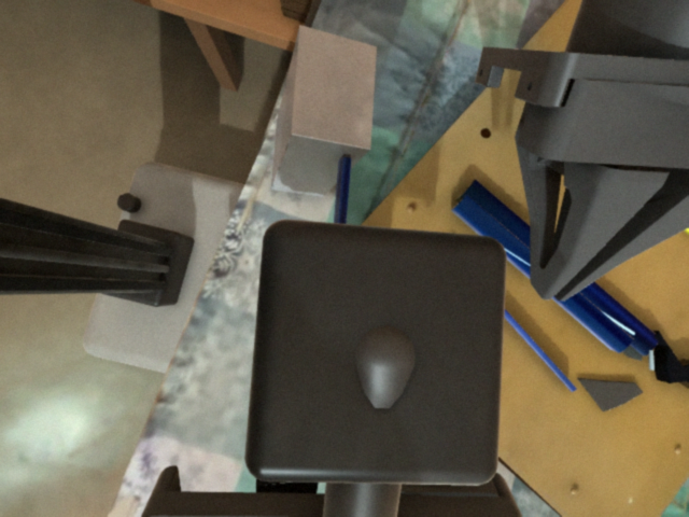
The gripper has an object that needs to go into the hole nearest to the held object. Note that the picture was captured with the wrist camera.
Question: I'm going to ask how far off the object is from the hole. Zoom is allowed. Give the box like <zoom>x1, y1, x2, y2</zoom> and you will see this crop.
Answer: <zoom>290, 130, 400, 240</zoom>
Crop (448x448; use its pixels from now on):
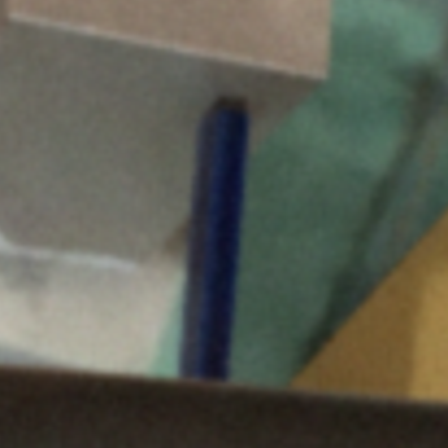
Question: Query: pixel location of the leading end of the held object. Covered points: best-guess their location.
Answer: [224, 116]
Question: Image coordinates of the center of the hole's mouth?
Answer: [233, 114]
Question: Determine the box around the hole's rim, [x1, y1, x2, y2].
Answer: [196, 94, 272, 133]
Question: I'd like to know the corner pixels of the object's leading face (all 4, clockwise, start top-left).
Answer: [196, 119], [220, 106], [252, 112], [227, 125]
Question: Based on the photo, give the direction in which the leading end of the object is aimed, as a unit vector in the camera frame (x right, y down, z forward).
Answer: [0.08, -1.00, -0.05]
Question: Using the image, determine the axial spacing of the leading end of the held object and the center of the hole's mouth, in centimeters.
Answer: 0.19 cm
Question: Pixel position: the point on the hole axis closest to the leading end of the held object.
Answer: [232, 128]
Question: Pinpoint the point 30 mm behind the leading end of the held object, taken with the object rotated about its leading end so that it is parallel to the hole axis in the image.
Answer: [209, 340]
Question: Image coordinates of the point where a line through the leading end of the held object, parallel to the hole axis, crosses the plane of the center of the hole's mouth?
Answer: [225, 102]
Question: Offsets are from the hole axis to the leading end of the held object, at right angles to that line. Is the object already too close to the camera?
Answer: Yes
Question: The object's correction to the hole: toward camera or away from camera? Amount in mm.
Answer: Away from camera, 4.1 mm.
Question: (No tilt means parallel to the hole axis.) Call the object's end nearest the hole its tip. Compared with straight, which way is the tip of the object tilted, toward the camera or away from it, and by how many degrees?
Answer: Toward the camera, 8°
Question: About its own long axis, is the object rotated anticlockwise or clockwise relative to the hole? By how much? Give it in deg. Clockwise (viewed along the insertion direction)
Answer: Unclear from this view: probably between 11° clockwise and 20° anticlockwise. I'd look again from closer, or from another side.
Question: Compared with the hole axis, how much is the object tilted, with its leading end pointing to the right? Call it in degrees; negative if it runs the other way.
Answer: 1
